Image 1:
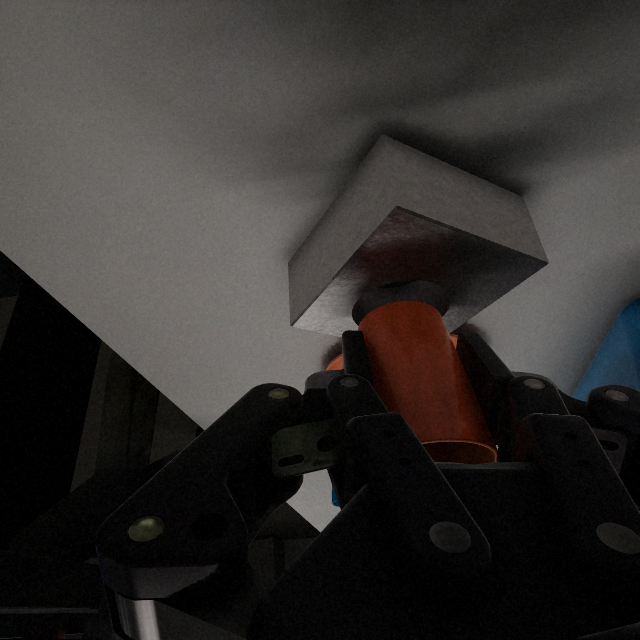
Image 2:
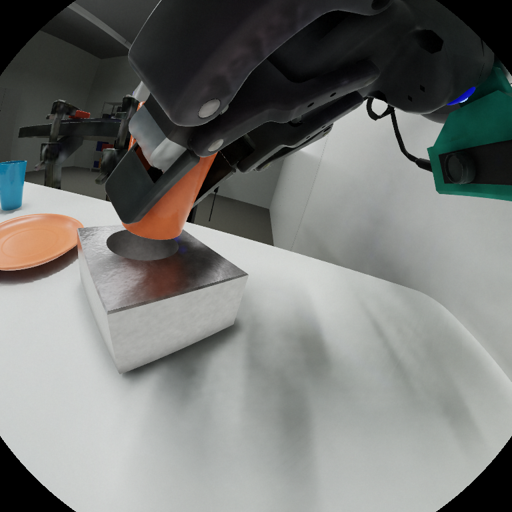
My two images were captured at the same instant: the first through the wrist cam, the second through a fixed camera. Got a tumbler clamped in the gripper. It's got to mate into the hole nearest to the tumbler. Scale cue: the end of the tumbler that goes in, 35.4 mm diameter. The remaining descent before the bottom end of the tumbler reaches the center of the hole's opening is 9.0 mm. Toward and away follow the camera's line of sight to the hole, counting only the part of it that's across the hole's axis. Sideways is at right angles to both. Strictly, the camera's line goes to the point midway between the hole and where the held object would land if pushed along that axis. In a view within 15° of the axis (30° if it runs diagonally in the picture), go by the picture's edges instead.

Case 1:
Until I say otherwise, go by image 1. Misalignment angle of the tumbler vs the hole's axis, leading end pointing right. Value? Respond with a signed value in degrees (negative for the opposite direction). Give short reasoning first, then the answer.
Leading end at (399, 326)
30 mm back along its center line: (414, 400)
If it were straight, that would be at (412, 404)
The difference has a component of 2.4 px right
At about 3.11 px/mm, that's 2.4 / 3.11 = 0.8 mm
Its back end leans asin(0.8 / 30) = 2° that way, so its leading end points left
Answer: -2
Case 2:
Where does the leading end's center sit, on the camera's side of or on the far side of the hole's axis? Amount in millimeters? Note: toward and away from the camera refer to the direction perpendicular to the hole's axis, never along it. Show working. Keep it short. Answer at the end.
Image 1: leading end at (399, 326), hole at (400, 309)
Image 2: leading end at (151, 225), hole at (142, 242)
Let g be the gap along the axis, d the offset away from image 1's camera, and s the offset to the right in image 1
s ≈ -1.7 mm
In image 1 it looks 5.9 mm out along the axis: 0.85 g + 0.53 d = 5.9
In image 2 it looks 3.6 mm across the axis (right is positive): -0.91 d - 0.42 s = 3.6
Solving: g = 8.9 mm, d = -3.2 mm
Answer: 3.2 mm to the camera's side
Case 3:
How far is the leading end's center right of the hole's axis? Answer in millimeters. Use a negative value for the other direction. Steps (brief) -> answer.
Leading end at (399, 326), hole at (400, 309)
Gap along the axis ≈ 9.0 mm
Pushed straight in, it lands at (395, 305)
Its miss has a component of 4.5 px left
Scale that way ≈ 2.72 px/mm
Offset = 4.5 / 2.72 = 1.7 mm
Answer: -1.7
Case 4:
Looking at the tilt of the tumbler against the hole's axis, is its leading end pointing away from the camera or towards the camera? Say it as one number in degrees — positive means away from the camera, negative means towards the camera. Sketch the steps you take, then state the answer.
If it were straight, the tumbler would be seen about 60° from end-on
It's seen about 54° from end-on
Its back end leans 60 - 54 = 6° towards the camera, so its leading end points away from the camera
Answer: 6
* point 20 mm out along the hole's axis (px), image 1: (409, 356)
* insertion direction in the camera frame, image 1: [-0.06, -0.85, 0.53]
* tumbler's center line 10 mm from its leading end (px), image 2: (155, 205)
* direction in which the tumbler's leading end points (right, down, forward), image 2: [-0.37, 0.85, 0.37]
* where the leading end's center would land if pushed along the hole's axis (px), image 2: (149, 242)
